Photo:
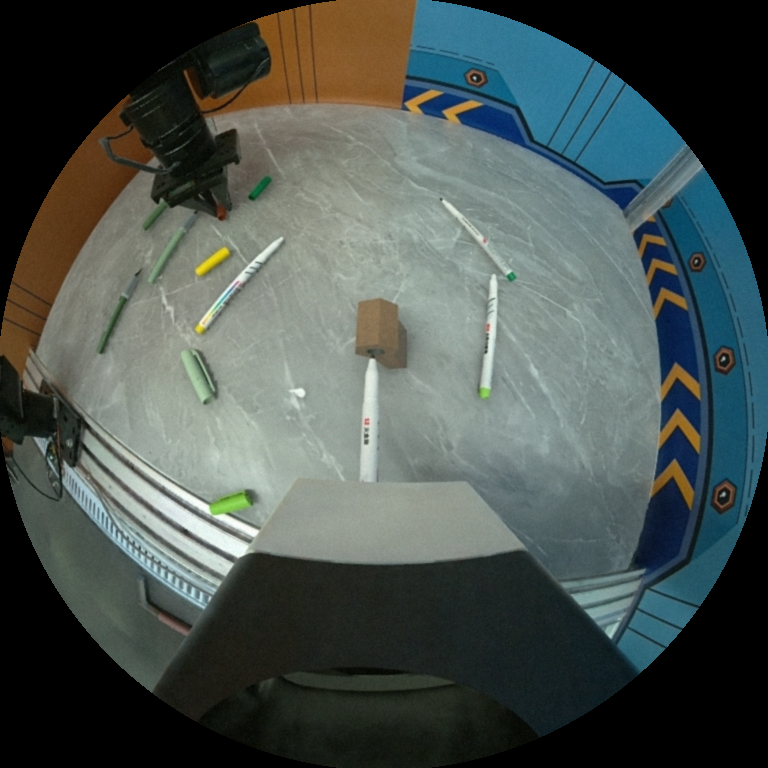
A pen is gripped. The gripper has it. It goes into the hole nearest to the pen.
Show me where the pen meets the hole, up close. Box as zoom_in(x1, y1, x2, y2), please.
zoom_in(320, 320, 420, 420)
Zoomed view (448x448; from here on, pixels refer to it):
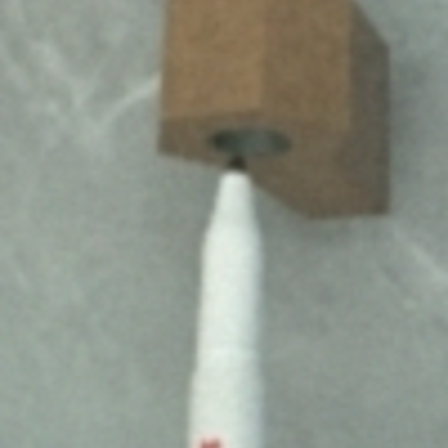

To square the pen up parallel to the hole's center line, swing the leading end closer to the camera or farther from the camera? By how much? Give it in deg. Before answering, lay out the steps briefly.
If it were straight, the pen would be seen about 72° from end-on
It's seen about 61° from end-on
Its rear end leans 72 - 61 = 11° closer to the camera, so its leading end points farther from the camera
So: Closer, 11°

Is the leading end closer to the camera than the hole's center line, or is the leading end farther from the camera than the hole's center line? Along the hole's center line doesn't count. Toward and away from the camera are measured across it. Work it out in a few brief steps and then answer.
Leading end at (236, 155), hole at (249, 142)
Gap along the axis ≈ 4.7 mm
Pushed straight in, it lands at (238, 123)
Its miss has a component of 18.5 px closer to the camera
Scale that way ≈ 2.22 px/mm
Offset = 18.5 / 2.22 = 8.3 mm
So: Closer

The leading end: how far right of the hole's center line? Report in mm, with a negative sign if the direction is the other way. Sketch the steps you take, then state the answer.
Leading end at (236, 155), hole at (249, 142)
Gap along the axis ≈ 4.7 mm
Pushed straight in, it lands at (238, 123)
Its miss has a component of 11.8 px left
Scale that way ≈ 6.83 px/mm
Offset = 11.8 / 6.83 = 1.7 mm
So: -1.7
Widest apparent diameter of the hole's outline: 75 px
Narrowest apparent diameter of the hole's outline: 24 px
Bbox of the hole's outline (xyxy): [211, 130, 286, 154]
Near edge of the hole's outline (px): (249, 130)
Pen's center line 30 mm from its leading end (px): (229, 355)
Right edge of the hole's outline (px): (286, 144)
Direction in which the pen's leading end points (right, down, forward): [0.02, -0.92, 0.38]
